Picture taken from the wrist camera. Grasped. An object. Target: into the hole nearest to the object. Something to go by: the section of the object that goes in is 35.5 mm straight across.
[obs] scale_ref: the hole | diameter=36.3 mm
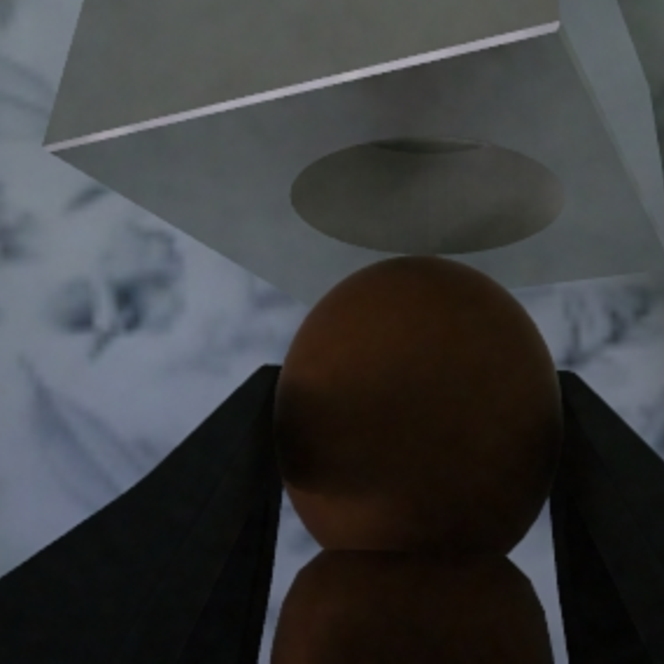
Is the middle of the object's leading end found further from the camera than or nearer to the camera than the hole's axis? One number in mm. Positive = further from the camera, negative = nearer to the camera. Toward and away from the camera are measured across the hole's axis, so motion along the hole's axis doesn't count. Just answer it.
6
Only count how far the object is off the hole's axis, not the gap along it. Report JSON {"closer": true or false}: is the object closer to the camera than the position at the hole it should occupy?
{"closer": false}
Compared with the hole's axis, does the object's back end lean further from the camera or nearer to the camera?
Further
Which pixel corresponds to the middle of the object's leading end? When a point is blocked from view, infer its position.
[421, 261]
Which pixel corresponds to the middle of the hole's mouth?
[427, 204]
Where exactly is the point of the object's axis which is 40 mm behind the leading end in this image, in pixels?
[414, 602]
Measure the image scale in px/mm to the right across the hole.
7.5
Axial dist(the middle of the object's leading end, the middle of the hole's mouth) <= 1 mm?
No
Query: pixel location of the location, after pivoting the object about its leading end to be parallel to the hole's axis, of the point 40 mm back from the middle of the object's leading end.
[417, 603]
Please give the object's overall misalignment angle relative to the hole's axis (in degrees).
3.2 deg
